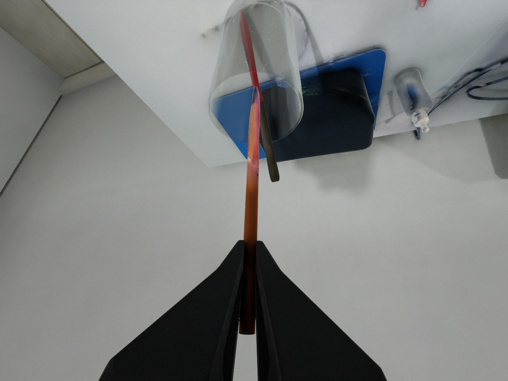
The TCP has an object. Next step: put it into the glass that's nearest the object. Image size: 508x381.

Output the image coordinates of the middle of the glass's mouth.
(255, 114)

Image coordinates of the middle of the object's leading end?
(255, 87)

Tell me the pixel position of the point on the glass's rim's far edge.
(254, 143)

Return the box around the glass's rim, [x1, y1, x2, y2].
[210, 72, 300, 143]

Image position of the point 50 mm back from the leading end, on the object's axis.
(253, 140)

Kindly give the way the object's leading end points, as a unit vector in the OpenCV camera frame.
[0.03, -0.91, 0.42]

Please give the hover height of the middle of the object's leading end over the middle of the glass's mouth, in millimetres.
0.3 mm

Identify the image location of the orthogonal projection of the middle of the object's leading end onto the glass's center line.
(255, 114)

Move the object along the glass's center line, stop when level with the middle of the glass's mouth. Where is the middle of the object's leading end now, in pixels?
(255, 86)

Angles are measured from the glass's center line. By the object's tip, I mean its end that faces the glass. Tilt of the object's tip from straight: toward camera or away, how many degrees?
Toward, 2°

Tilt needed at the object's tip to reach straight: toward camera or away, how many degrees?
Away, 2°

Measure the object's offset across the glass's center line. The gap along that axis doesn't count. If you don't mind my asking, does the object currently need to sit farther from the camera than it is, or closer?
farther

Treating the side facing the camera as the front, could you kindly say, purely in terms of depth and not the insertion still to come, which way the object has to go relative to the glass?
Toward the back
